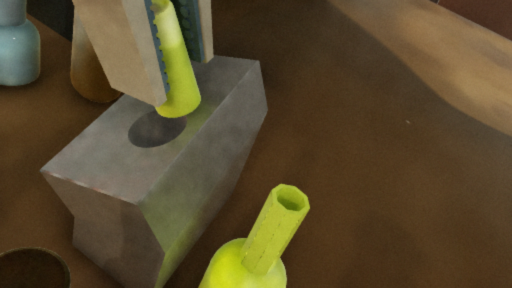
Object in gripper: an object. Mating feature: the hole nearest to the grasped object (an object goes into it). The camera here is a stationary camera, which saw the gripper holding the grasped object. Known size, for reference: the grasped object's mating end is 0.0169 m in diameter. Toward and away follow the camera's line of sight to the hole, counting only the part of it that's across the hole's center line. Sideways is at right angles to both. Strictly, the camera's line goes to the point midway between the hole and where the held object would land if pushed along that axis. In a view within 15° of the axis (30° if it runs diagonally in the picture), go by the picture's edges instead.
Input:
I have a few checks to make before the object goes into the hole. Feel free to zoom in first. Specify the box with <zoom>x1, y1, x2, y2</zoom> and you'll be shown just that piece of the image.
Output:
<zoom>90, 20, 270, 200</zoom>
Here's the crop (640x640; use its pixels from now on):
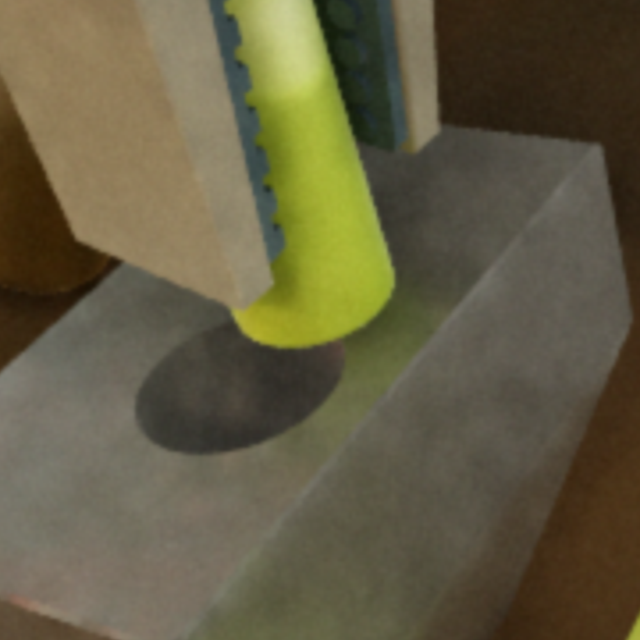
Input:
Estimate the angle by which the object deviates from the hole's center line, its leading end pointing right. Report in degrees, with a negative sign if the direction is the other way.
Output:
0
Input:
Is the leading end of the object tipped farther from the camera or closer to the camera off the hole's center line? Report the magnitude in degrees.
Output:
farther, 1°
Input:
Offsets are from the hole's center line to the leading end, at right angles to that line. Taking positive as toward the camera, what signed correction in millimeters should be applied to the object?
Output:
+8 mm
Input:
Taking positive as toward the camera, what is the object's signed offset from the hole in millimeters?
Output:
-8 mm
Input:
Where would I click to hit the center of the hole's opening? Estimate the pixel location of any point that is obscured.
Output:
(240, 380)
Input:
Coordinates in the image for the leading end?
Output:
(316, 299)
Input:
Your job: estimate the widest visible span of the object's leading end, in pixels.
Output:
164 px
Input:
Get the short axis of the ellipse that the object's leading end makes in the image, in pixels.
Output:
91 px
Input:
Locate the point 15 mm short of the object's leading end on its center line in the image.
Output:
(272, 176)
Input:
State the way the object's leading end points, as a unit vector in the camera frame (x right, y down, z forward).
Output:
[0.16, 0.72, 0.67]
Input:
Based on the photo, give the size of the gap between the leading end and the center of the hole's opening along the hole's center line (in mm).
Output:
0 mm
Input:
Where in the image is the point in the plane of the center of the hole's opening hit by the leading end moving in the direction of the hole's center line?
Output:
(318, 303)
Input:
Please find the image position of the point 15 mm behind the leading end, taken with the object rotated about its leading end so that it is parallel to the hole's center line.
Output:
(271, 175)
